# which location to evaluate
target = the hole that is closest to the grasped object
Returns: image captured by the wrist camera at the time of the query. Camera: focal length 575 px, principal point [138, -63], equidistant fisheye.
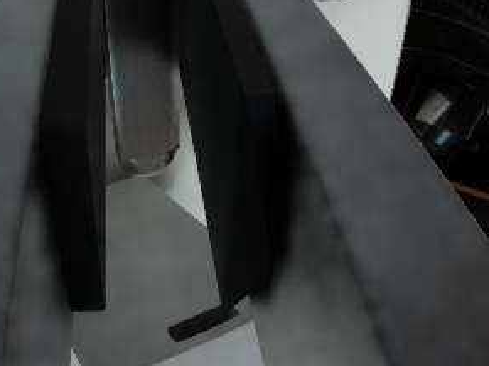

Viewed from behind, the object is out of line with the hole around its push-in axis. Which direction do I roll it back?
Counterclockwise
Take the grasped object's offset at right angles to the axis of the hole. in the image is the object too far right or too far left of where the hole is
too far left
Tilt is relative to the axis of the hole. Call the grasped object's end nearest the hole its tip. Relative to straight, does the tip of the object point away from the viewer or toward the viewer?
away
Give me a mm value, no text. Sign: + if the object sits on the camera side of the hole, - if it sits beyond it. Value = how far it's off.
-3.0
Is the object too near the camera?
No
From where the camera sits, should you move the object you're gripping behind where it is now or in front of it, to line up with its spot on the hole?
In front
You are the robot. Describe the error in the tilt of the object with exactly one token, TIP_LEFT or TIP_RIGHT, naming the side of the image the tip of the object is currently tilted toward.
TIP_LEFT
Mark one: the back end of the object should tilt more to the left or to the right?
left
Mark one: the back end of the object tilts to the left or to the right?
right
